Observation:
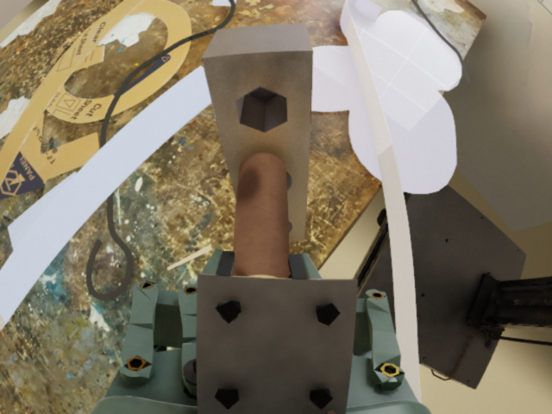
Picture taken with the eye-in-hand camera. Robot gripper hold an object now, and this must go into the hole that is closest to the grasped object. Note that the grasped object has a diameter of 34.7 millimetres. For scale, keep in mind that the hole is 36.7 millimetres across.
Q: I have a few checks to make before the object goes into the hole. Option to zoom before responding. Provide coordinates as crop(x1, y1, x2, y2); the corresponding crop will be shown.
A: crop(150, 30, 410, 290)
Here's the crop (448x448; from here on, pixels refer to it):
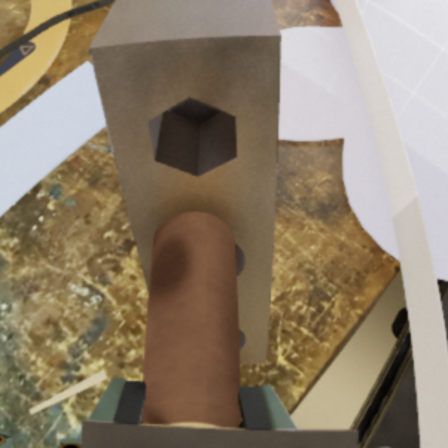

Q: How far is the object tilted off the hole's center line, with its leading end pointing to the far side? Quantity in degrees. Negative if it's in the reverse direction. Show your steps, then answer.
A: If it were straight, the object would be seen about 46° from end-on
It's seen about 47° from end-on
Its back end leans 47 - 46 = 1° to the far side, so its leading end points to the near side
Answer: -1

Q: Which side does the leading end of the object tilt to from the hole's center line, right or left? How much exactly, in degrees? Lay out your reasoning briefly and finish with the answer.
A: Leading end at (194, 236)
50 mm back along its center line: (192, 335)
If it were straight, that would be at (190, 333)
The difference has a component of 2.6 px right
At about 2.7 px/mm, that's 2.6 / 2.7 = 1.0 mm
Its back end leans asin(1.0 / 50) = 1° that way, so its leading end points left
Answer: 1° left

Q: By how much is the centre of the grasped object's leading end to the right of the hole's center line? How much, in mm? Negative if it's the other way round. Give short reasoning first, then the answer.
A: Leading end at (194, 236), hole at (206, 261)
Gap along the axis ≈ 5.0 mm
Pushed straight in, it lands at (194, 227)
Its miss has a component of 12.9 px left
Scale that way ≈ 2.2 px/mm
Offset = 12.9 / 2.2 = 5.9 mm
Answer: -5.9

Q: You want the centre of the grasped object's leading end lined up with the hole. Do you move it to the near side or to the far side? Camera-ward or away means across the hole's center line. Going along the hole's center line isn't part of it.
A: far side

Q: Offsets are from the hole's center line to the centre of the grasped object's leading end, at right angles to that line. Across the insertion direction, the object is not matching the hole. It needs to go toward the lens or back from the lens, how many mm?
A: Back from the lens, 22.3 mm.
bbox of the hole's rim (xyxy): [167, 234, 245, 285]
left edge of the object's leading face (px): (157, 235)
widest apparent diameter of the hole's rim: 78 px
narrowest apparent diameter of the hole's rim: 51 px
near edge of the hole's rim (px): (207, 234)
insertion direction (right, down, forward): [0.00, -0.81, 0.59]
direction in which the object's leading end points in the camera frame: [-0.01, -0.82, 0.57]
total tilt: 2°
